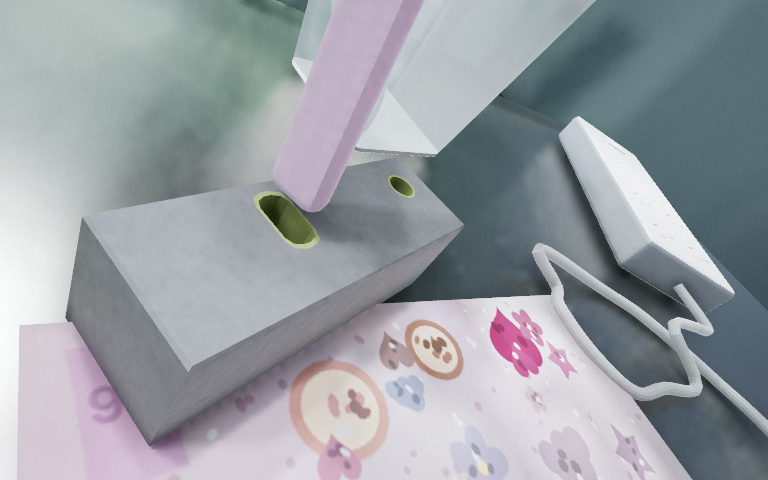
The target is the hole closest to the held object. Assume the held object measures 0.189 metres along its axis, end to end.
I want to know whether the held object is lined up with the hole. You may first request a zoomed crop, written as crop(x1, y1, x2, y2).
crop(110, 0, 460, 350)
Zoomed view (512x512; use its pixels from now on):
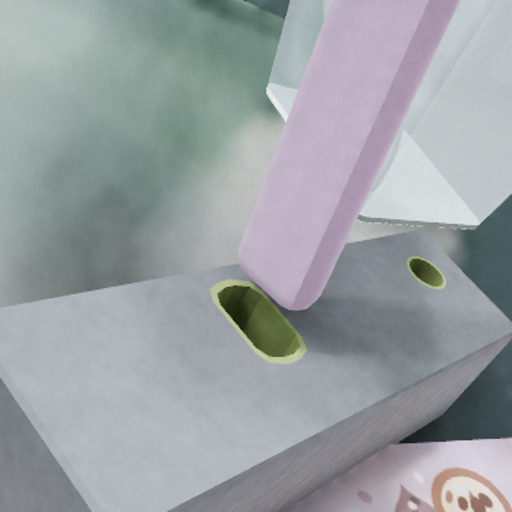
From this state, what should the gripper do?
Swing the held object's top 6° right and 5° closer to the camera, pivoting on its bottom. Shift the held object 3 mm closer to the camera. Then slide it straight in.
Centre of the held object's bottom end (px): (273, 288)
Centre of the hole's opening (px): (259, 320)
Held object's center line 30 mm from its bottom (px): (345, 113)
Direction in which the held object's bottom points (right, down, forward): [-0.43, 0.74, 0.51]
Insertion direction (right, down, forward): [-0.50, 0.65, 0.57]
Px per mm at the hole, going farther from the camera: 4.0
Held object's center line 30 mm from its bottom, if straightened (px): (361, 130)
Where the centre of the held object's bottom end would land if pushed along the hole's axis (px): (261, 309)
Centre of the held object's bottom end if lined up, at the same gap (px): (270, 299)
